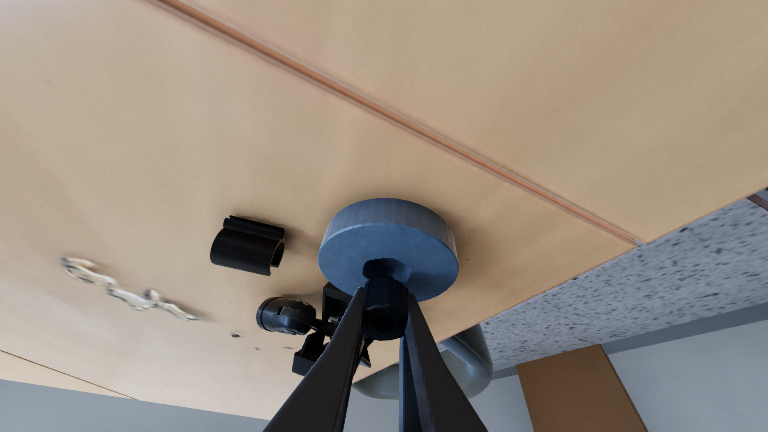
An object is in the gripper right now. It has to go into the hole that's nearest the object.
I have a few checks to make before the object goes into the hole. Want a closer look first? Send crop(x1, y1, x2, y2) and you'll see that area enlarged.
crop(340, 200, 480, 340)
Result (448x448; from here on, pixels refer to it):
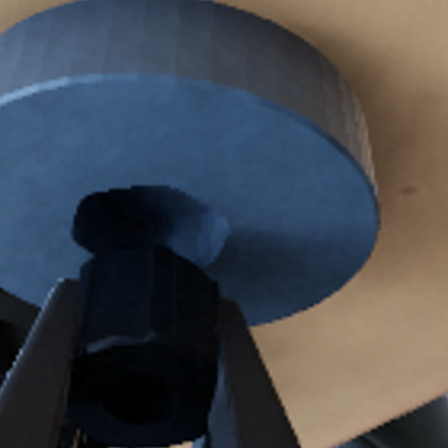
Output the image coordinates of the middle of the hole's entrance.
(148, 232)
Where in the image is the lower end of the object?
(144, 298)
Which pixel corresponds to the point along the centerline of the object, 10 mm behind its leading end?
(142, 358)
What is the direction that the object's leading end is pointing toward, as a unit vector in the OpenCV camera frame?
[0.04, -0.48, 0.88]
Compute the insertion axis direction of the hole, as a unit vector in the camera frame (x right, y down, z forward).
[0.09, -0.69, 0.72]
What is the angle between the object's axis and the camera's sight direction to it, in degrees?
47.0
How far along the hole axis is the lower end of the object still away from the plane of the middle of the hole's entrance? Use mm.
8 mm
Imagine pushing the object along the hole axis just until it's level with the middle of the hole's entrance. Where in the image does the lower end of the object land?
(149, 250)
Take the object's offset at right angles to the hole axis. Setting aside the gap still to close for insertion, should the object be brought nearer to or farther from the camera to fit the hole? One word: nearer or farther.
nearer
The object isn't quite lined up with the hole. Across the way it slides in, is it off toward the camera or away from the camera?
away
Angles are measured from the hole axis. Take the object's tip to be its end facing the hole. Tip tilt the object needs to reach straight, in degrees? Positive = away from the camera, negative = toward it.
-15.5°
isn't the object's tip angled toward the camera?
no
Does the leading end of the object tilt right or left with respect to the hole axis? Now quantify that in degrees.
2.0 degrees left
